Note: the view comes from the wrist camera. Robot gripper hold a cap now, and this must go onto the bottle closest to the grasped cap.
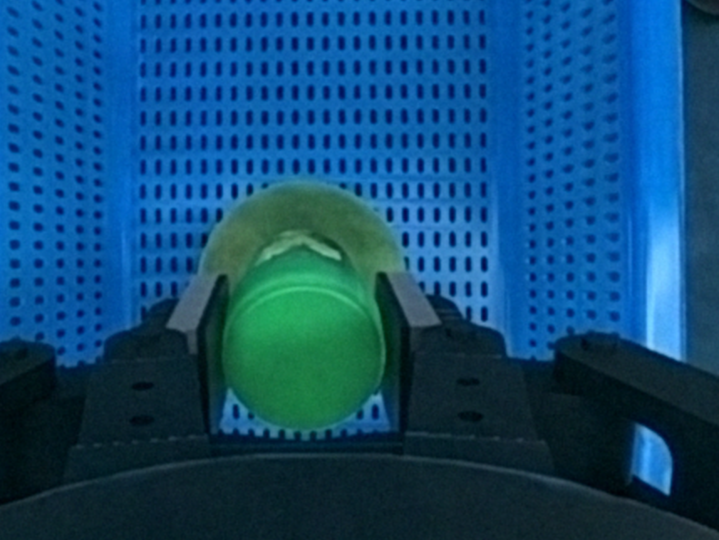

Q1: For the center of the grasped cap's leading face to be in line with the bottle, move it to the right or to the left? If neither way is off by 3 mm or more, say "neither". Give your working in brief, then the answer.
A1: Leading end at [302, 325], bottle at [299, 287]
Gap along the axis ≈ 35.7 mm
Pushed straight on, it lands at [303, 317]
Its miss has a component of 4.1 px to the right
Scale that way ≈ 4.13 px/mm
Offset = 4.1 / 4.13 = 1.0 mm
Final answer: neither
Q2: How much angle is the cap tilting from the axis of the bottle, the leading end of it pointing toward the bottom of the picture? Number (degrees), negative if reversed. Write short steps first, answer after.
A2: Leading end at [302, 325]
10 mm back along its center line: [303, 343]
If it were straight, that would be at [301, 328]
The difference has a component of 14.5 px toward the bottom of the picture
At about 5.37 px/mm, that's 14.5 / 5.37 = 2.7 mm
Its back end leans asin(2.7 / 10) = 16° that way, so its leading end points toward the top of the picture
Final answer: -16
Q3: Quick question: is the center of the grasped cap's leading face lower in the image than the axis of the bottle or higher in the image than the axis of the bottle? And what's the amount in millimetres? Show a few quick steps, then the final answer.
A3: Leading end at [302, 325], bottle at [299, 287]
Gap along the axis ≈ 35.7 mm
Pushed straight on, it lands at [303, 317]
Its miss has a component of 30.0 px toward the bottom of the picture
Scale that way ≈ 4.14 px/mm
Offset = 30.0 / 4.14 = 7.2 mm
Final answer: 7.2 mm lower
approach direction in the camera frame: [0.03, 0.01, 1.00]
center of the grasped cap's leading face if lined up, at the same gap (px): [297, 289]
